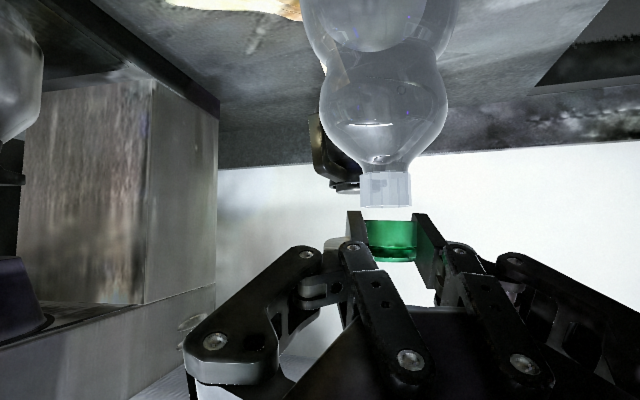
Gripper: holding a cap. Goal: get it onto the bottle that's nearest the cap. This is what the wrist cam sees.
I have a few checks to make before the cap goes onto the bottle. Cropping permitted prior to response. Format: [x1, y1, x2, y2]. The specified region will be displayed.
[340, 180, 440, 280]
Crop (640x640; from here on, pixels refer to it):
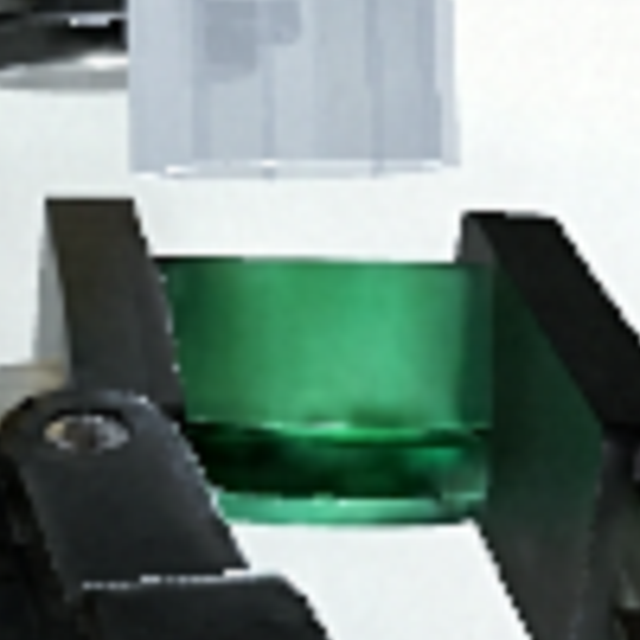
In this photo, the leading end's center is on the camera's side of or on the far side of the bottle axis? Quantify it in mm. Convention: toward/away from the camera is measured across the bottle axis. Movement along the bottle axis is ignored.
Hard to tell from this view: probably between 1 mm to the camera's side and 28 mm to the far side. A closer look or another angle would help.
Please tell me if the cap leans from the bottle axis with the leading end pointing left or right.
Right
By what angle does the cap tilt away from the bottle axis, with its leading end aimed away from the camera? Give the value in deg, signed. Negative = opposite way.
0
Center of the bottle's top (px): (294, 172)
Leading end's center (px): (298, 259)
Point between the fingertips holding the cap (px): (283, 314)
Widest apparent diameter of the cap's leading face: 383 px
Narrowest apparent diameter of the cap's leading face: 8 px
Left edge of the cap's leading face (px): (109, 255)
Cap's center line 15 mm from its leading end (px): (297, 446)
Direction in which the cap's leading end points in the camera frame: [0.02, -1.00, 0.08]
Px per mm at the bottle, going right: 13.2
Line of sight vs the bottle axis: 86°
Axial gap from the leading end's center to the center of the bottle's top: 6 mm
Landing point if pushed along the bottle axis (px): (296, 180)
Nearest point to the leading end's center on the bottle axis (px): (297, 256)
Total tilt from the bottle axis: 2°
